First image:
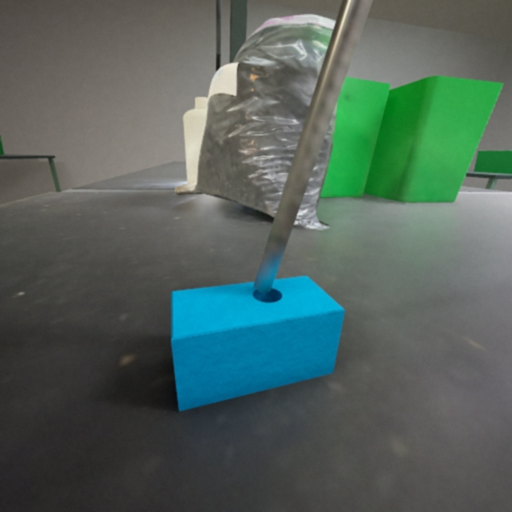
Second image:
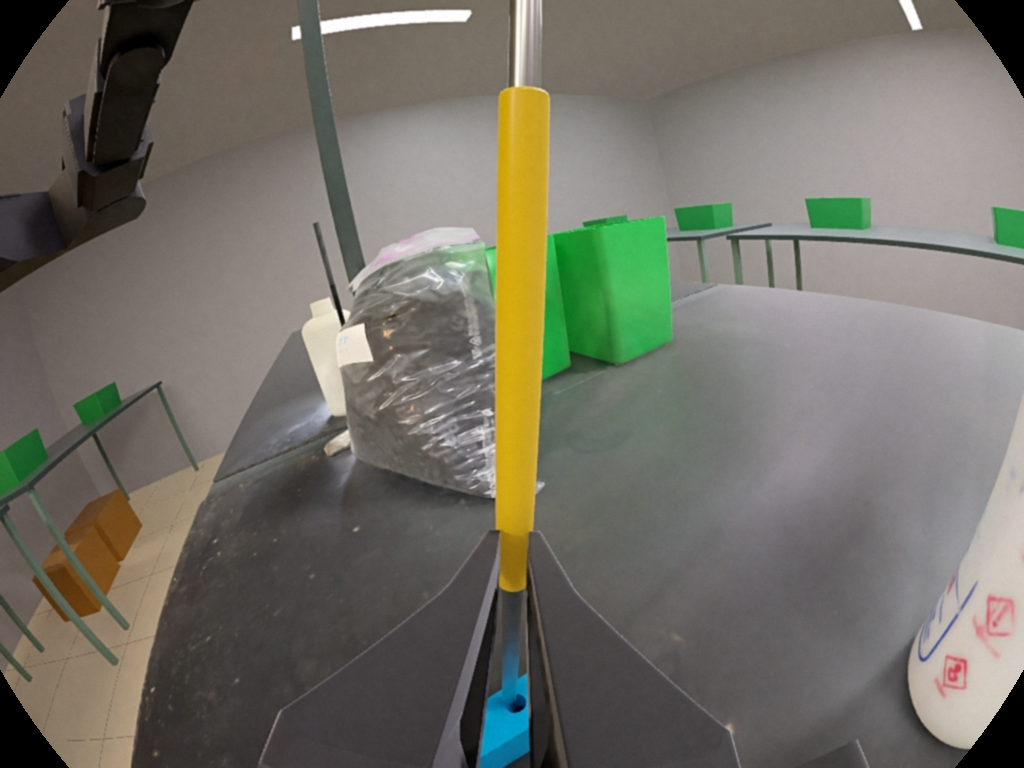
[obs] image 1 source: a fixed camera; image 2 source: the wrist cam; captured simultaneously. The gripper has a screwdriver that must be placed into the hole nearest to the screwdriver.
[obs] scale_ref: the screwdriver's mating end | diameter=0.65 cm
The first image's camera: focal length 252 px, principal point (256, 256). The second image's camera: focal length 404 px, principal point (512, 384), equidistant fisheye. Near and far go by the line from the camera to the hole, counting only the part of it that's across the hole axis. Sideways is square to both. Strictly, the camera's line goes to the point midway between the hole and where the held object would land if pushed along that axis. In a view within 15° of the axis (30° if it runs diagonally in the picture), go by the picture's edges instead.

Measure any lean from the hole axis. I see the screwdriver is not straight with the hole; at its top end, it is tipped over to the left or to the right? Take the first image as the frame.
It is tipped to the right.
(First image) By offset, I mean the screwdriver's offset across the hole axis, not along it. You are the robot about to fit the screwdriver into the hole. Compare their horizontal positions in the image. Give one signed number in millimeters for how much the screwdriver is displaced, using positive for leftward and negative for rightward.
+2.1 mm
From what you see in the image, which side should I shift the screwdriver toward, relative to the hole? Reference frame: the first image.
The right
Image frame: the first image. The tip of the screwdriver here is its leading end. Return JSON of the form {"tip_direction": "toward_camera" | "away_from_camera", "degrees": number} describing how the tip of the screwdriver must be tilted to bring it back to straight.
{"tip_direction": "toward_camera", "degrees": 4}
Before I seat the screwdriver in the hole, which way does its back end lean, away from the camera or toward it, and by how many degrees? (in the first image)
Toward the camera, by 4 degrees.
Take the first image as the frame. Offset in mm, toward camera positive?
-3.0 mm
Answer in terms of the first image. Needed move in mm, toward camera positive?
3.0 mm
